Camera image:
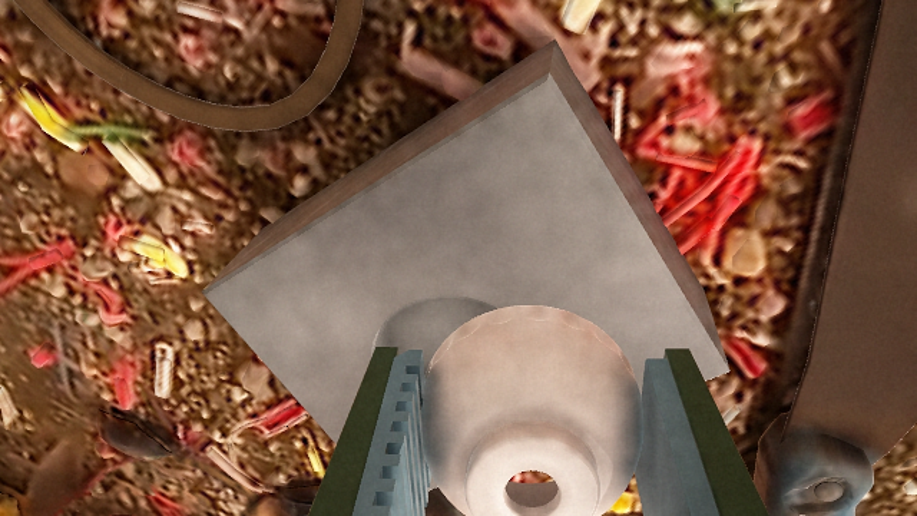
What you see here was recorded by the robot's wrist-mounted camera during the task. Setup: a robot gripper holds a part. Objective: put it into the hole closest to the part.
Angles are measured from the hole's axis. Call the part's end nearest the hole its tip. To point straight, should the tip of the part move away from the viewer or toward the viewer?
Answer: toward
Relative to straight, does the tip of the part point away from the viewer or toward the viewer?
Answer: away
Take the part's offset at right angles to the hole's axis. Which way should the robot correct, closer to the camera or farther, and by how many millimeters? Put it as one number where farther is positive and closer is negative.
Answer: +18.0 mm
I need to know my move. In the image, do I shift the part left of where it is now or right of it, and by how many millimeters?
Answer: Left of it, 14.2 mm
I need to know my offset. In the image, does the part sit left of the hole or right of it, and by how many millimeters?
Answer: Right of it, 14.2 mm
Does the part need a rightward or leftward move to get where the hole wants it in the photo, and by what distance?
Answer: Leftward, 14.2 mm
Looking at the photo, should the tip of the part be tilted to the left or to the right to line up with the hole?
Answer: To the right.
